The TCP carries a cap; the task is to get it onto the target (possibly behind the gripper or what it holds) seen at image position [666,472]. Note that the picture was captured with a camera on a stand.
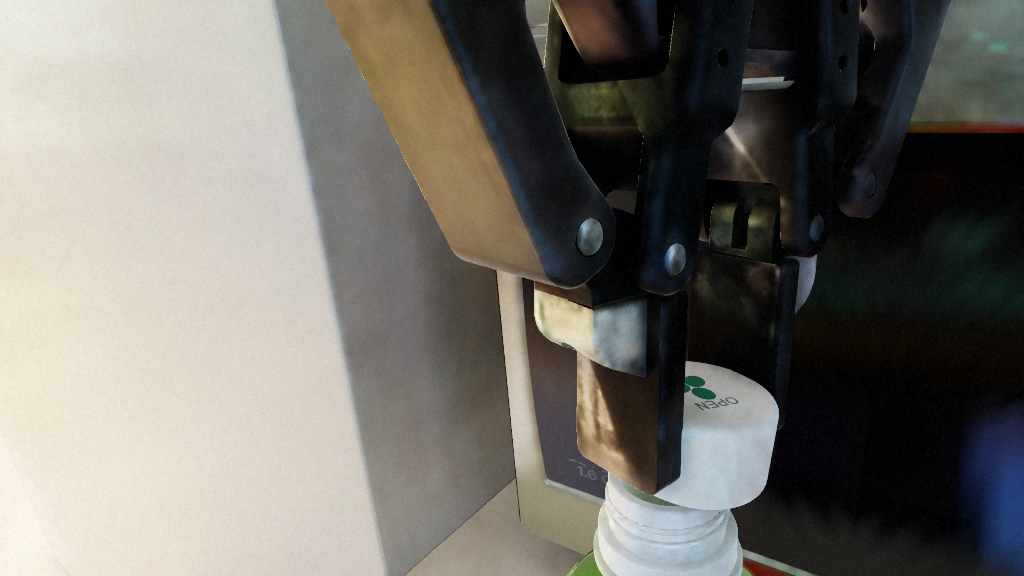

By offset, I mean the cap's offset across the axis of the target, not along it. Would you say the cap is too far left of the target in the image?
No
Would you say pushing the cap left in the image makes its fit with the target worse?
No
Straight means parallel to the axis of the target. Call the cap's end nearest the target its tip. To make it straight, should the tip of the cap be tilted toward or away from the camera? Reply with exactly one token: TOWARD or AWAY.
AWAY
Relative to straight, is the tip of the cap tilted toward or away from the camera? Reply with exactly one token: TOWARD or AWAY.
TOWARD
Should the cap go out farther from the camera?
Yes
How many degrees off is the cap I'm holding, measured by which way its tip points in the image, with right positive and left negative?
-6.2°
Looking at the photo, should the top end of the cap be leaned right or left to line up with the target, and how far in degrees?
Left, 6.2°
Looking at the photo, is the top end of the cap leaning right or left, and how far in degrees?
Right, 6.2°
